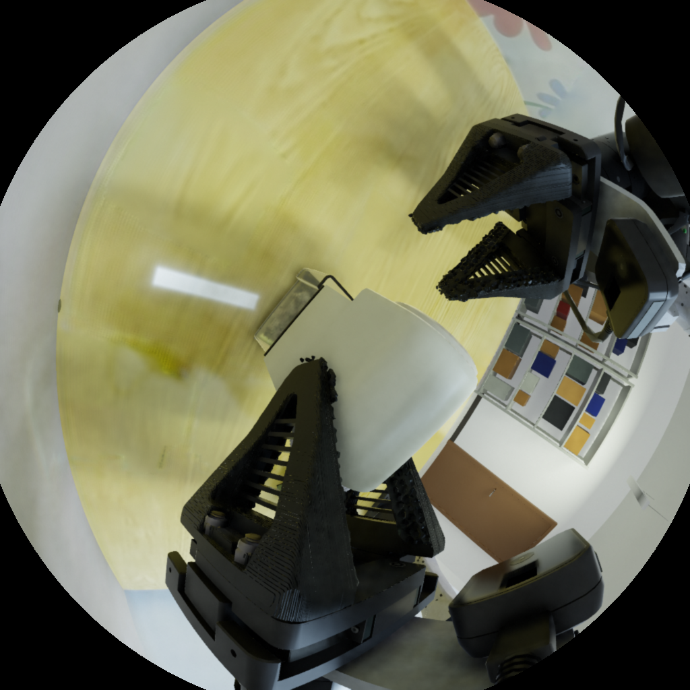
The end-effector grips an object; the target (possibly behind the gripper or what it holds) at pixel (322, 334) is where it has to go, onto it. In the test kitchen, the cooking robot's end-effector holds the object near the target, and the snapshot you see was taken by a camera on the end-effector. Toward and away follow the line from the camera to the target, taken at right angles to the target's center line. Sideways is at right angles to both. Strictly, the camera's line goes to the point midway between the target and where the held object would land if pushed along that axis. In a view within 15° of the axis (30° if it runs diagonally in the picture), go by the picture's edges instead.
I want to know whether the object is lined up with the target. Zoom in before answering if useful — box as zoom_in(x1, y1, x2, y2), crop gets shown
zoom_in(200, 160, 540, 500)
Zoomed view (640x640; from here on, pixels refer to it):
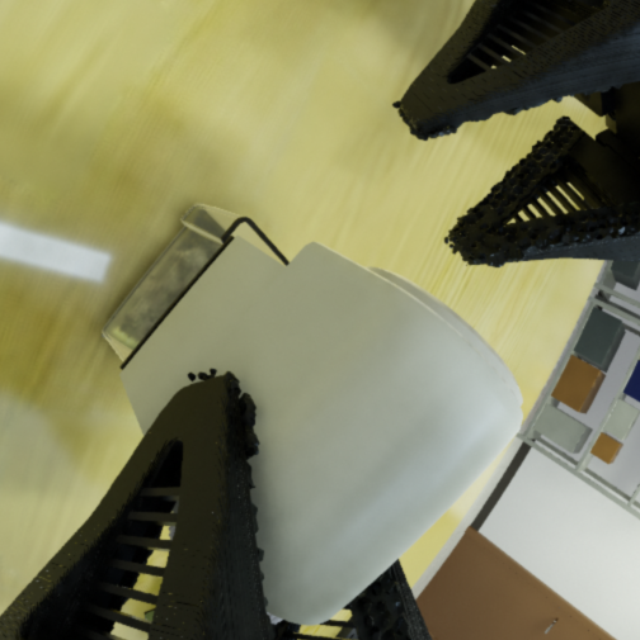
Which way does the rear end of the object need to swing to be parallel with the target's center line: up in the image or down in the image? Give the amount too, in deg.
5 degrees up
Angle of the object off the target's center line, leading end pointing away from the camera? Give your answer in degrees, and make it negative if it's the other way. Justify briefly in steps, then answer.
Leading end at (232, 346)
50 mm back along its center line: (322, 450)
If it were straight, that would be at (347, 441)
The difference has a component of 11.9 px closer to the camera
At about 2.35 px/mm, that's 11.9 / 2.35 = 5.1 mm
Its rear end leans asin(5.1 / 50) = 6° that way, so its leading end points farther from the camera
So: 6
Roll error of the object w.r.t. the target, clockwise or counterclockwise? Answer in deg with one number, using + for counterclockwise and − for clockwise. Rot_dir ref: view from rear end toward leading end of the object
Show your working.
Across its leading end, its midline runs from (180, 407) to (287, 283)
Matched to the target, that would run from (178, 406) to (289, 284)
So it's rolled about 1° counterclockwise
So: 1
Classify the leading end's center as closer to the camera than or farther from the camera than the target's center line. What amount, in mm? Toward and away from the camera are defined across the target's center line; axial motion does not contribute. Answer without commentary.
2.9 mm closer
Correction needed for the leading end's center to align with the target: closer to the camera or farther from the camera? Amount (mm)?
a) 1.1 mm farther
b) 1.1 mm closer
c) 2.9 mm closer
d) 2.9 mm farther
d
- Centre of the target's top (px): (231, 329)
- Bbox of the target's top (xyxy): [119, 211, 323, 425]
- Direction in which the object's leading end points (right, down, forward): [-0.45, -0.45, 0.77]
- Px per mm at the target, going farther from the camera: 2.5
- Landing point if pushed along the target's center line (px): (218, 333)
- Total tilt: 8 degrees
